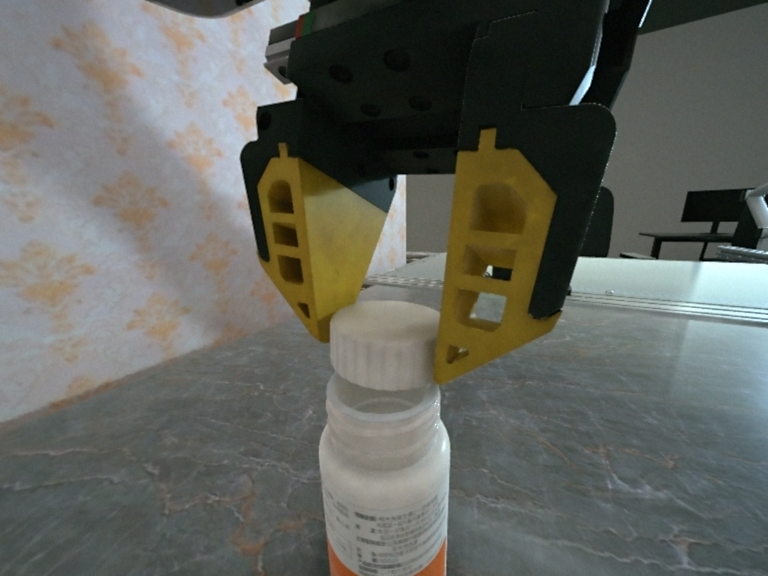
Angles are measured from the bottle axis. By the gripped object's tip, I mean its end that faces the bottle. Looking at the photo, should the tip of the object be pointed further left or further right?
It should be pointed further right.

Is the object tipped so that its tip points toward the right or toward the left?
Its tip points toward the left.

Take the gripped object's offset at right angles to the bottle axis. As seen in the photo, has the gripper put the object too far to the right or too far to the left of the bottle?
It has put it too far to the right.

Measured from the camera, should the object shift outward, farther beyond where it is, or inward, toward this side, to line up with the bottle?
Inward

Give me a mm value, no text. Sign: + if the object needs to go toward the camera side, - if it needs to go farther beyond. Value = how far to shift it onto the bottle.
12

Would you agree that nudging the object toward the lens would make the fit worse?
No
